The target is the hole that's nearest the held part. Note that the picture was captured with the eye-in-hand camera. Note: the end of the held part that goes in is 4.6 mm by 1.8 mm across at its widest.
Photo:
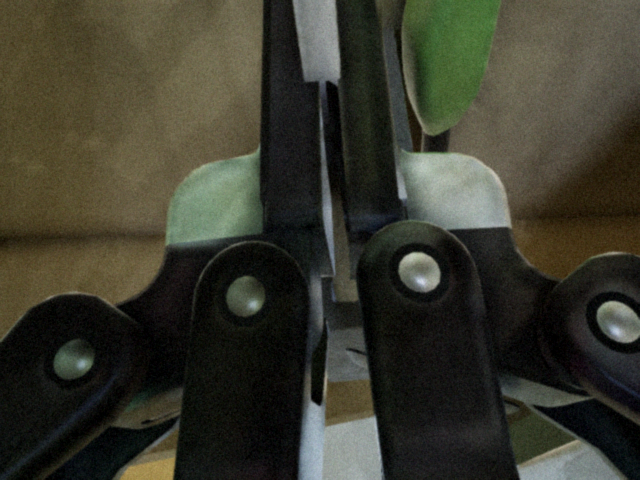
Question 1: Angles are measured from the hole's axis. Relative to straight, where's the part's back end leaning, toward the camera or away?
It's leaning away from the camera.
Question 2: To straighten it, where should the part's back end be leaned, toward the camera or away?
It should be leaned toward the camera.
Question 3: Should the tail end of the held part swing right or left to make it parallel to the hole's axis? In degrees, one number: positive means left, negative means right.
2
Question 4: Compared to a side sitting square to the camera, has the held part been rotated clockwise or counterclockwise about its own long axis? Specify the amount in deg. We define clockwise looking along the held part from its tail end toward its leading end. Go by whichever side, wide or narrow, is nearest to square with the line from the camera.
6 deg clockwise
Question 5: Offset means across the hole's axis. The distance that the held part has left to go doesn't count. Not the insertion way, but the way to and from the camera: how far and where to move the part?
3 mm farther from the camera
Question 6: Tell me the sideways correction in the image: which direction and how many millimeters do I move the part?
Right, 1 mm
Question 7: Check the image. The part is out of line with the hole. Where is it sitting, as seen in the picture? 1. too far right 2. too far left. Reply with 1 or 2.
2
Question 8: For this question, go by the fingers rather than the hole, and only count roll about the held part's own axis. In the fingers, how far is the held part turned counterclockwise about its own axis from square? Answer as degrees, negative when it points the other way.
-4
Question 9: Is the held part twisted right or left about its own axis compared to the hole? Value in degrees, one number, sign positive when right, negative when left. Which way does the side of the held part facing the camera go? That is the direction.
-5
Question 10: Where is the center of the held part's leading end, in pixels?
[347, 299]
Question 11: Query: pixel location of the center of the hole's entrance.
[350, 288]
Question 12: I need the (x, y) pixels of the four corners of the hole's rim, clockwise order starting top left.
[330, 279], [367, 276], [370, 298], [332, 301]
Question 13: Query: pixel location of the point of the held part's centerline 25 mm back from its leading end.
[339, 223]
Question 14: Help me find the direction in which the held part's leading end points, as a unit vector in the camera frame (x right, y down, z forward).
[0.09, 0.59, 0.80]
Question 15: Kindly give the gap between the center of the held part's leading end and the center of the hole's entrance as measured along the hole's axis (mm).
3
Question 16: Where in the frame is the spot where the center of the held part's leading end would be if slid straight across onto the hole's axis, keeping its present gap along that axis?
[349, 283]
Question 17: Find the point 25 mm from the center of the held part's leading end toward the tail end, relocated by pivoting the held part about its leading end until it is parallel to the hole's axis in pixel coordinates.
[336, 240]
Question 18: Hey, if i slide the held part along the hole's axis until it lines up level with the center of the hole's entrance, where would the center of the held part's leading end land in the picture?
[348, 304]
